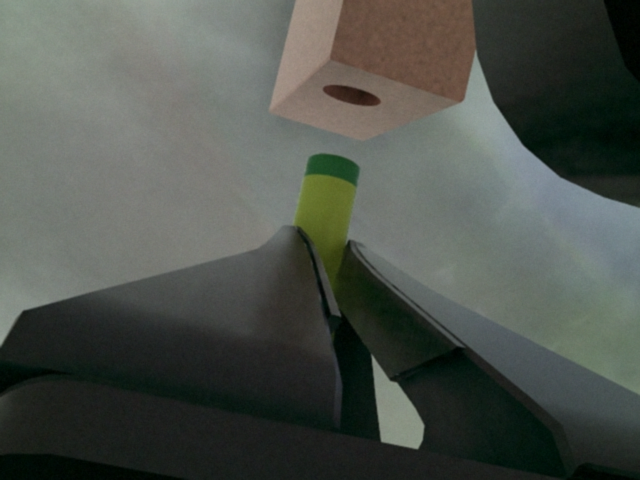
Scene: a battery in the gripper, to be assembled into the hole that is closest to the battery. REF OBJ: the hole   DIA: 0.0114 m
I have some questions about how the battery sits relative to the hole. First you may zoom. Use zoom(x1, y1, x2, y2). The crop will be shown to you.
zoom(200, 30, 450, 280)
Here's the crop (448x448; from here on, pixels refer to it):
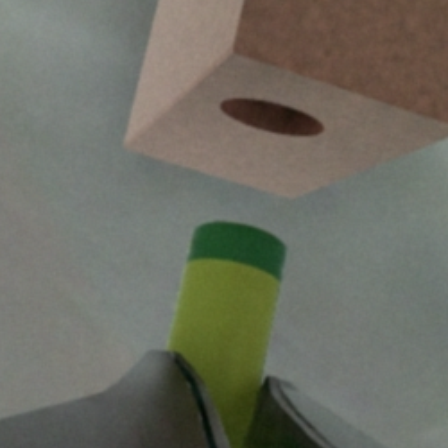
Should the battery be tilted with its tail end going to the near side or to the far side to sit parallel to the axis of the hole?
Far side
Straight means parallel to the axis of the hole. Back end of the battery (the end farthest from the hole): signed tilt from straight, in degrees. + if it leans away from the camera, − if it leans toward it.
-10°
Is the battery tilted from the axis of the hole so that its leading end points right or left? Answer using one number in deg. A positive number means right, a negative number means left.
-1
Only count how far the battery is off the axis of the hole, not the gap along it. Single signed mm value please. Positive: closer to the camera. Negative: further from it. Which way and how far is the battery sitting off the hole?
1.8
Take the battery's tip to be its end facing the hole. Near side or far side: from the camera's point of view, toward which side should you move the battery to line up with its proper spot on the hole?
Far side
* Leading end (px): (242, 229)
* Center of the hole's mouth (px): (271, 117)
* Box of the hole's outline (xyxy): [220, 98, 324, 136]
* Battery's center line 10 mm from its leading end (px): (223, 319)
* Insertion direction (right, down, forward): [0.23, -0.97, 0.05]
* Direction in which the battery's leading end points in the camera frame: [0.20, -0.95, 0.22]
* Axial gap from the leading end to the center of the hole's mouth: 12.7 mm
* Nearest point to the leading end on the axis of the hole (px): (244, 232)
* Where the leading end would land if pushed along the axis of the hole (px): (270, 112)
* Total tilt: 10°
